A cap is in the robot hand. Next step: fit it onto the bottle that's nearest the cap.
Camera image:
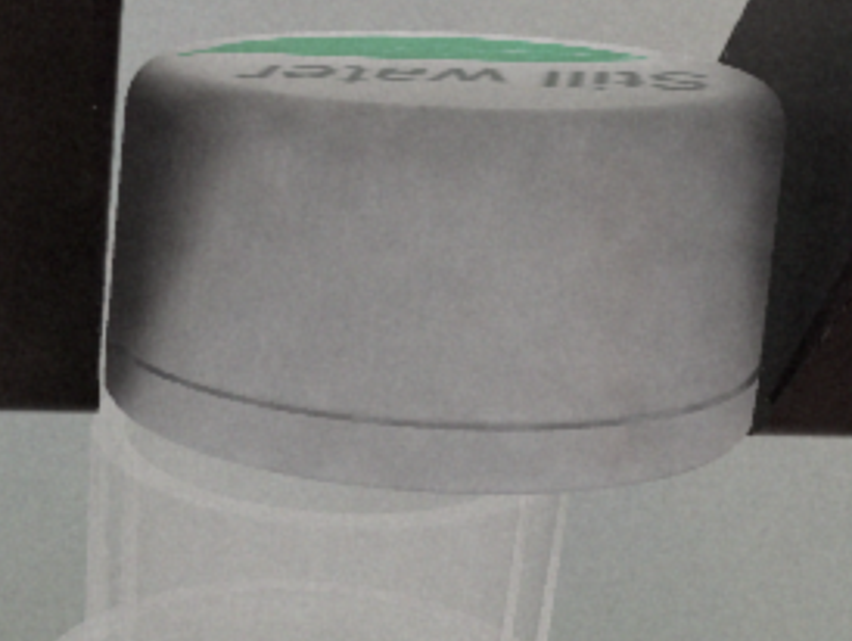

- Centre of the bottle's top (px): (329,427)
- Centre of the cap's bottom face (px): (419,394)
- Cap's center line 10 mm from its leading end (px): (438,198)
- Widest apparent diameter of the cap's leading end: 644 px
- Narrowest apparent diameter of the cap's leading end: 175 px
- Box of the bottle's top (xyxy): [89, 346, 575, 527]
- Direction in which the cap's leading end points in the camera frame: [-0.02, 0.91, 0.42]
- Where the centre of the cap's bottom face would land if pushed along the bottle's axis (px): (414,441)
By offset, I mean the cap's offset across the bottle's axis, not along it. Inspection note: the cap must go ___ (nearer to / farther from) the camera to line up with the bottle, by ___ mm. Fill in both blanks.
Farther from, 1 mm
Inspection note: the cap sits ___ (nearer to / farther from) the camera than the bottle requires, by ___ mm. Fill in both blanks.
Nearer to, 1 mm
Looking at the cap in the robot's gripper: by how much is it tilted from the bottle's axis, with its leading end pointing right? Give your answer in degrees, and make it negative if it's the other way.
1
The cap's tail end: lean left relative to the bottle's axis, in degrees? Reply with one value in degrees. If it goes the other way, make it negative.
1
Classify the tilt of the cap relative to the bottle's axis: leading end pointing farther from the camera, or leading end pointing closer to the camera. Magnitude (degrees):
5° closer
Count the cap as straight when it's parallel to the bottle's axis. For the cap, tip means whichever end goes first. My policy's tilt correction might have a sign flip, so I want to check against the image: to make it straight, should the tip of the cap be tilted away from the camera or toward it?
The tip should be tilted away from the camera.
